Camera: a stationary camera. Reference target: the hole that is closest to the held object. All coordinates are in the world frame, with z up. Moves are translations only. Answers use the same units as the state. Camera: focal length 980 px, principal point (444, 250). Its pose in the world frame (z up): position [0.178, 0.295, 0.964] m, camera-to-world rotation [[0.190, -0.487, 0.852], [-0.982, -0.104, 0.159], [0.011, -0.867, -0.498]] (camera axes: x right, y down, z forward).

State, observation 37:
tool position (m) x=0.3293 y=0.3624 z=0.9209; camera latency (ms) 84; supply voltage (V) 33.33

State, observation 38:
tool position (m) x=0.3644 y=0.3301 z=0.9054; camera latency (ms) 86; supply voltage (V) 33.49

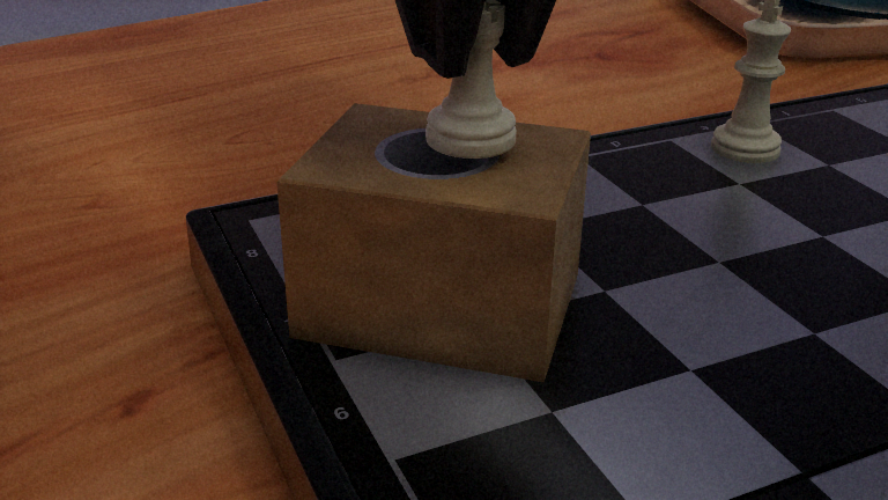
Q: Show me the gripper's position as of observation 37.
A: x=0.3293 y=0.3624 z=0.9209
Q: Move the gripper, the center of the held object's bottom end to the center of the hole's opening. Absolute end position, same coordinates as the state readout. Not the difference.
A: x=0.3632 y=0.3367 z=0.9029
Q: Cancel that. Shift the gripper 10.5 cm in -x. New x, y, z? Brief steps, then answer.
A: Now at x=0.3644 y=0.3301 z=0.9054
Move by x=-0.1050 y=0.0000 z=0.0000
x: 0.3644 - 0.1050 = 0.2594
y: 0.3301 + 0.0000 = 0.3301
z: 0.9054 + 0.0000 = 0.9054
Final answer: x=0.2594 y=0.3301 z=0.9054
